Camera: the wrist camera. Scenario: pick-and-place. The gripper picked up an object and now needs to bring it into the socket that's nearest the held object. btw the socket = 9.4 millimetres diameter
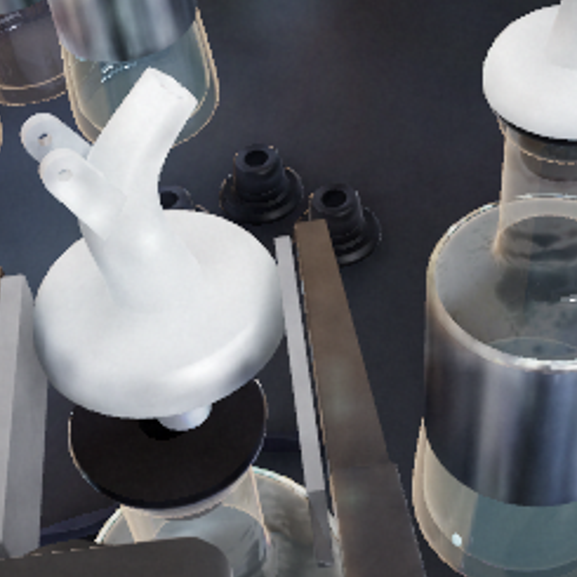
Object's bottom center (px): (183, 410)
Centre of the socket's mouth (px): (165, 416)
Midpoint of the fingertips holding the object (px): (156, 290)
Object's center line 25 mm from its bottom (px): (152, 290)
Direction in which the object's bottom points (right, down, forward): [0.15, 0.65, 0.74]
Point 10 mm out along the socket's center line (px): (154, 379)
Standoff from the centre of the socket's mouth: 13.1 mm
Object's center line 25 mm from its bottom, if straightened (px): (153, 299)
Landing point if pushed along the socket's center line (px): (197, 458)
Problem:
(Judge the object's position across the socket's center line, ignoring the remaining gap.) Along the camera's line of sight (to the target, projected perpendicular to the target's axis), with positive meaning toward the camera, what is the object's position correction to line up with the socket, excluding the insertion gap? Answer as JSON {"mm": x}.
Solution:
{"mm": -9.9}
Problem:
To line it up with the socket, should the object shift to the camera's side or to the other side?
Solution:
the other side
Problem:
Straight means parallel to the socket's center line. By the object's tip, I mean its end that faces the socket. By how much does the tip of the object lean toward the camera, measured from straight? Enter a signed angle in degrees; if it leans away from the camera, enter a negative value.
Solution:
4°
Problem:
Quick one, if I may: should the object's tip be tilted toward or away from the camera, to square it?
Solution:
Away
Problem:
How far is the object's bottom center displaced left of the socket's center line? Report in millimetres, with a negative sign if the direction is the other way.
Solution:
-3.0
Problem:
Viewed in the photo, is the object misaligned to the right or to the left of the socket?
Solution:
Right
